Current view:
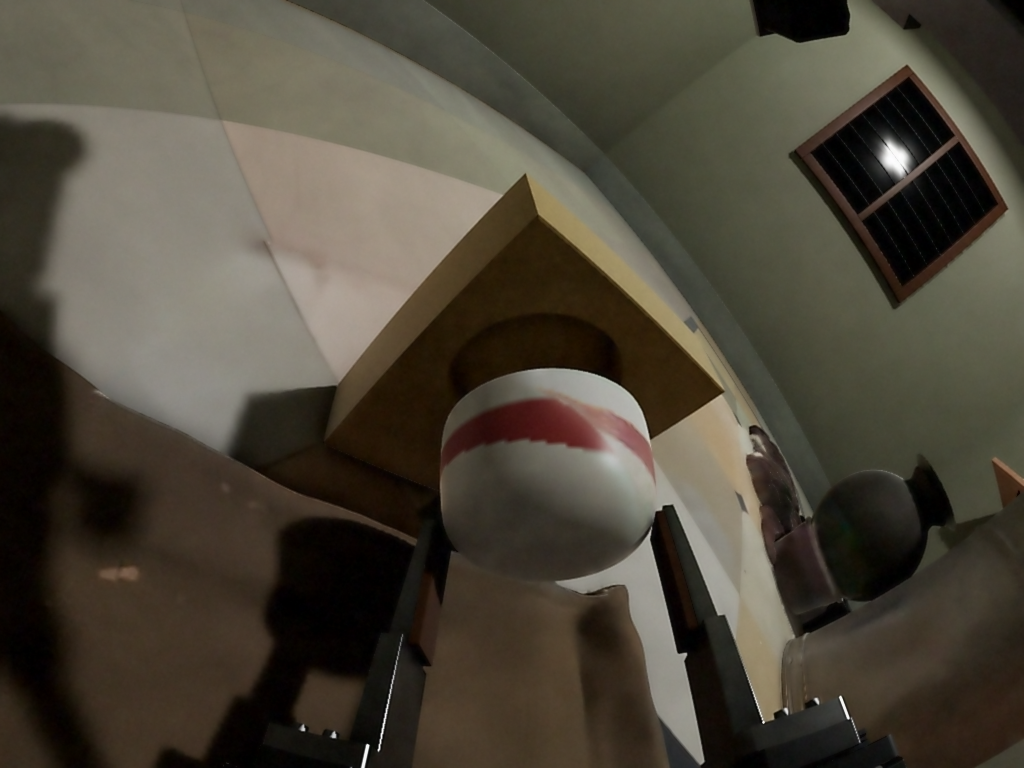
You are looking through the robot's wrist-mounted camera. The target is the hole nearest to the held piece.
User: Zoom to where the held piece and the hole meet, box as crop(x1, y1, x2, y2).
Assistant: crop(320, 200, 760, 640)
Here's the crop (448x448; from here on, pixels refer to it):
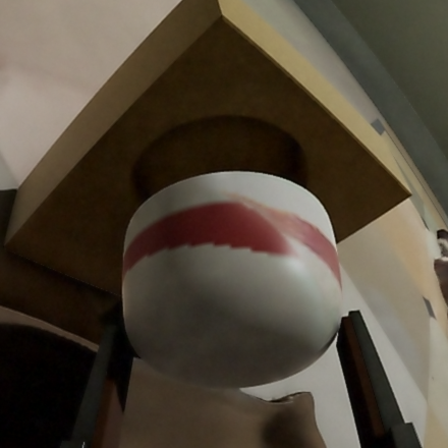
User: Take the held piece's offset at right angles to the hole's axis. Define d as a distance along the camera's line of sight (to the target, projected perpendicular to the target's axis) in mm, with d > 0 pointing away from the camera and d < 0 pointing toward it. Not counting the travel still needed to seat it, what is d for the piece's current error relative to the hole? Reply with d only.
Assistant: -3.2
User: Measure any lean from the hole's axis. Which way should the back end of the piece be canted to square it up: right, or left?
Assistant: It should be canted right.
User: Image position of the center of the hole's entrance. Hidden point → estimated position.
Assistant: x=220, y=187
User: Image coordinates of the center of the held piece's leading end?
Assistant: x=228, y=243
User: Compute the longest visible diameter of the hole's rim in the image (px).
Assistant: 181 px
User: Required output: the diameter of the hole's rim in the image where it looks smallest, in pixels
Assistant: 126 px
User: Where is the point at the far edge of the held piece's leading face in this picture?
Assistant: x=235, y=294
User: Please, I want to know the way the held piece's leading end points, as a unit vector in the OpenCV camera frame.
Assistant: [-0.01, -0.72, 0.69]
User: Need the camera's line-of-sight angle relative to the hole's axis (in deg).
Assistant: 47 degrees
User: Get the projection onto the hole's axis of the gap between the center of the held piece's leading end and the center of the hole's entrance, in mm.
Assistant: 32.2 mm
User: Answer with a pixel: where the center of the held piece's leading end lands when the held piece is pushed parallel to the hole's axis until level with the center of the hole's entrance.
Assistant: x=219, y=182
